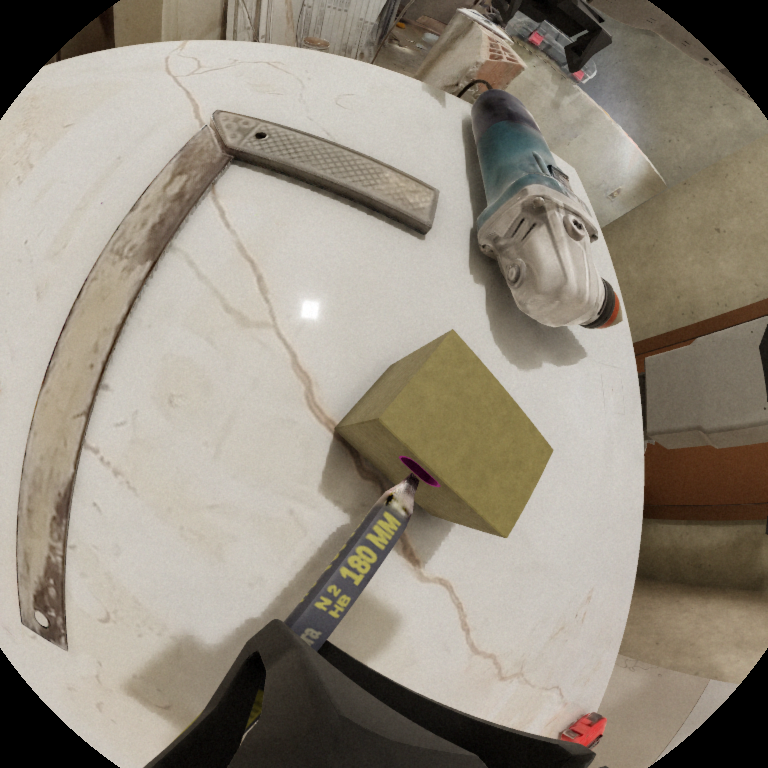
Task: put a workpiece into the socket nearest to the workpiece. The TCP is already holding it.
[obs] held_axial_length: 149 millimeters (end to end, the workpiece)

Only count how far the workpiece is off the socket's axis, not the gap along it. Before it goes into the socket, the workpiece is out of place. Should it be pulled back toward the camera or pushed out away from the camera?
Pulled back

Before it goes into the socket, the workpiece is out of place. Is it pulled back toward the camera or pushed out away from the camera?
Pushed out

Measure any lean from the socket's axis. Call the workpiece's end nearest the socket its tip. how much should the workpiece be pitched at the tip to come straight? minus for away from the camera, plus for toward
+16°

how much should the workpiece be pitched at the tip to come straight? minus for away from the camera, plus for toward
+16°

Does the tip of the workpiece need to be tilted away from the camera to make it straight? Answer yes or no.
no

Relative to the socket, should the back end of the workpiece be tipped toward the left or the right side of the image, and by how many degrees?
Toward the left side, 3 degrees

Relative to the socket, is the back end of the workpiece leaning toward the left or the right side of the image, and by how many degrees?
Toward the right side, 3 degrees

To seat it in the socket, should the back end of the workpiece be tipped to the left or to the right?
left
